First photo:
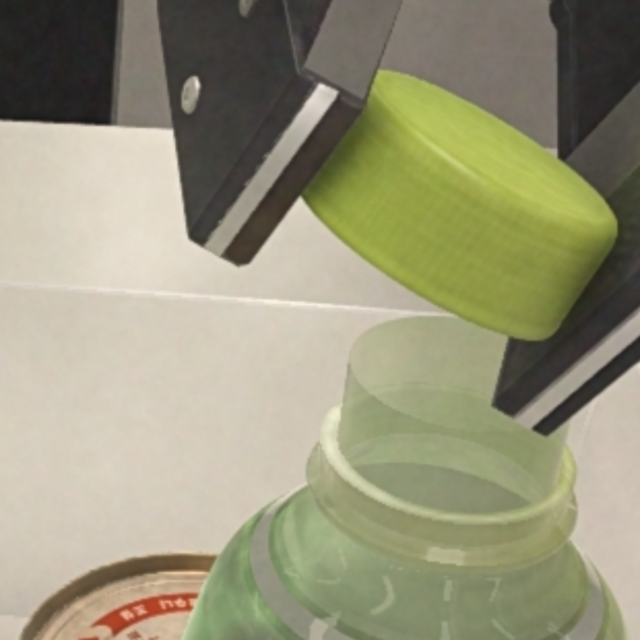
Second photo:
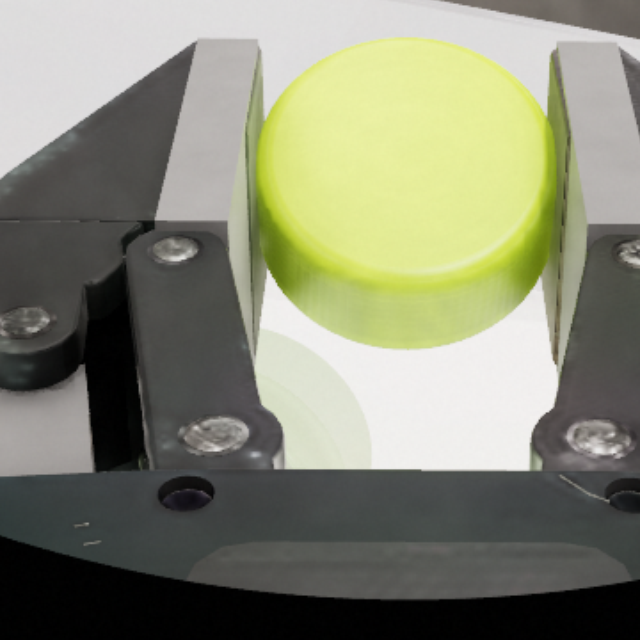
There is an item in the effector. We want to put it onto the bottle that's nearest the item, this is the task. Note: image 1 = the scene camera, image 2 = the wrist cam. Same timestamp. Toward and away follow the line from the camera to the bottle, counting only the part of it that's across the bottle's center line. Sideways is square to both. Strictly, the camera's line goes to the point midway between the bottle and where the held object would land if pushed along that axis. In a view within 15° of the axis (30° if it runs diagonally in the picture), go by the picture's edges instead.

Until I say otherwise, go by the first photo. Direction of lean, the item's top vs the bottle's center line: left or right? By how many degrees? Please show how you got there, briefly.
Bottom at (424, 248)
10 mm back along its center line: (480, 164)
If it were straight, that would be at (440, 155)
The difference has a component of 40.5 px right
At about 10.55 px/mm, that's 40.5 / 10.55 = 3.8 mm
Its top leans asin(3.8 / 10) = 22° that way, so its bottom points left
Final answer: right, 22°
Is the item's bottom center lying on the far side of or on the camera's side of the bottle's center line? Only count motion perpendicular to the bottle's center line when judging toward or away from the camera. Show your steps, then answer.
The first photo: bottom at (424, 248), bottle at (461, 370)
The second photo: bottom at (406, 219), bottle at (259, 430)
Let g be the gap along the axis, d the offset away from the first photo's camera, and s the offset to the right in the first photo
s ≈ -6.0 mm
In the first photo it looks 11.2 mm out along the axis: 0.87 g + 0.49 d + 0.01 s = 11.2
In the second photo it looks 25.8 mm out along the axis: 0.59 g - 0.74 d - 0.31 s = 25.8
Solving: g = 21.5 mm, d = -15.2 mm
Final answer: camera's side
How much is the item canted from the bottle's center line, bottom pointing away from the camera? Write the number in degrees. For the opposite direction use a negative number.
-9
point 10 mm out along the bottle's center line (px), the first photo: (476, 292)
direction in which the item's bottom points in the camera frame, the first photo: [-0.46, 0.79, 0.40]
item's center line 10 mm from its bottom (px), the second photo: (407, 165)
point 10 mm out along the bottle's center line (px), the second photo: (293, 381)
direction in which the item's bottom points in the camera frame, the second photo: [-0.02, 0.52, 0.86]
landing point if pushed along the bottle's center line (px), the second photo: (327, 329)
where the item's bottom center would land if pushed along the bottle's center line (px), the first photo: (394, 429)
